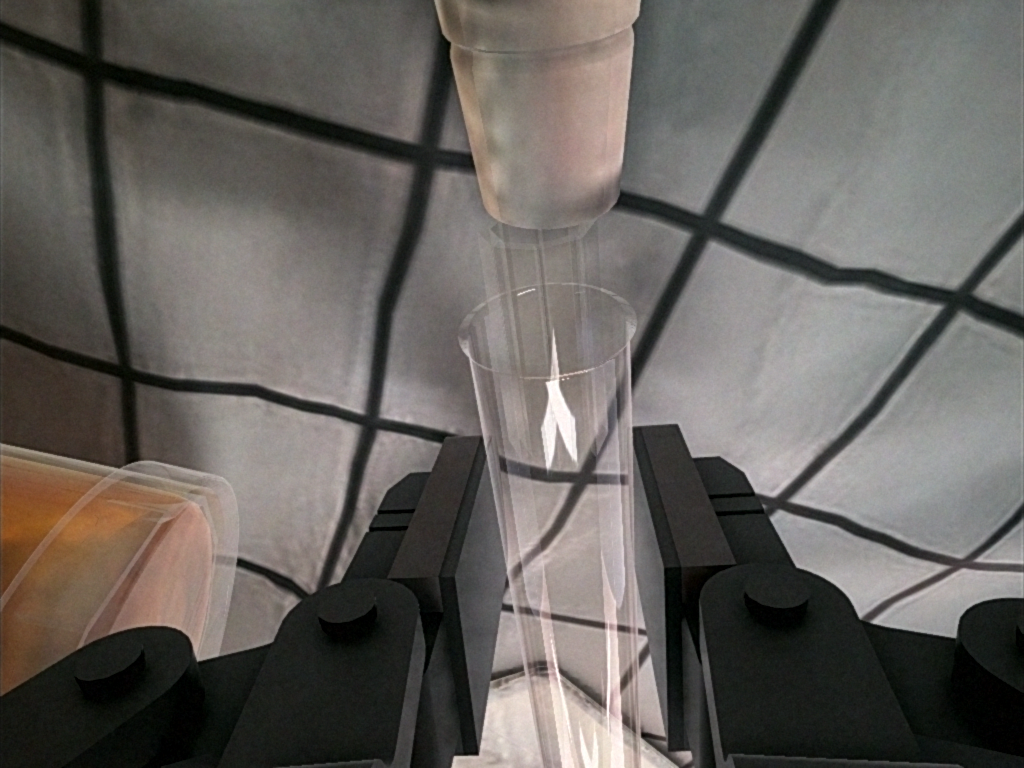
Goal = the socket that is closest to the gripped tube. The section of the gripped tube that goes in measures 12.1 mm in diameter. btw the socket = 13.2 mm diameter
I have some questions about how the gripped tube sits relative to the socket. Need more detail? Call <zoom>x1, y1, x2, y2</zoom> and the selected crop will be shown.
<zoom>240, 40, 760, 560</zoom>
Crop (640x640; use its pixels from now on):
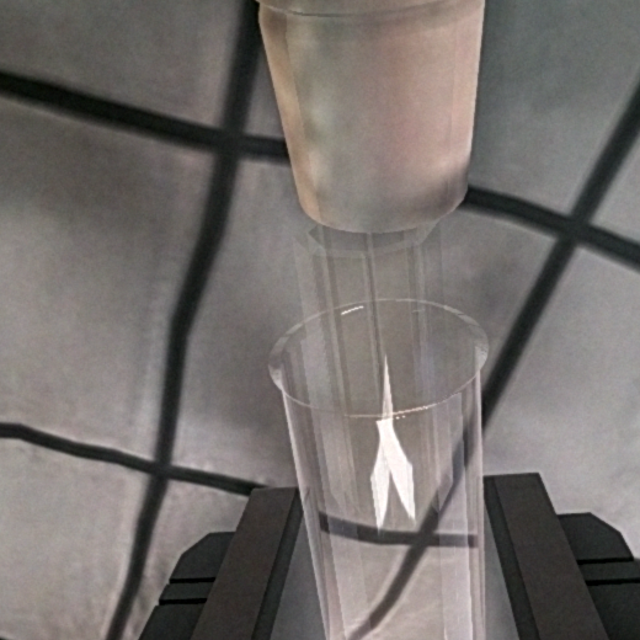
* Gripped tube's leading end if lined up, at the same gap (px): [383, 209]
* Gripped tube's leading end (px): [365, 227]
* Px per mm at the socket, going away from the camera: 5.0

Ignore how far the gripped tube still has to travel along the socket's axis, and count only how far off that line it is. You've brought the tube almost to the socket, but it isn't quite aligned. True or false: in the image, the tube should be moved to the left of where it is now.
False

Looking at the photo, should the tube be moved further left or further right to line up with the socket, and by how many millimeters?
Further right, 1.8 mm
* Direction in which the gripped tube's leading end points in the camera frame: [-0.11, -0.81, -0.57]
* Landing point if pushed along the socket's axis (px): [363, 212]

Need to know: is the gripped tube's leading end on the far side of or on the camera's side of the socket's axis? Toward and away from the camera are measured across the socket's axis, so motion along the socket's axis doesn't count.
Camera's side

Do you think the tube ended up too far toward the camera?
Yes

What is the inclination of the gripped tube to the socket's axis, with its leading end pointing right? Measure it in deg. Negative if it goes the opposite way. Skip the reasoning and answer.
-1

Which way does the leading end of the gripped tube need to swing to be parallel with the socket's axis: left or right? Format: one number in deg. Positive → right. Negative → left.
+1
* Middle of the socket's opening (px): [382, 194]

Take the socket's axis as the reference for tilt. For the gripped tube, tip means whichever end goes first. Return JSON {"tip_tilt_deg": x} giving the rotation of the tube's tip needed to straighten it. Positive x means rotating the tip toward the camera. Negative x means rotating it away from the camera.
{"tip_tilt_deg": 5}

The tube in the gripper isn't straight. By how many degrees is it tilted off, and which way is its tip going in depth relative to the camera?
5°, tip away from the camera
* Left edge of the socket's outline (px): [308, 201]
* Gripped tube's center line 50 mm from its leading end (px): [405, 621]
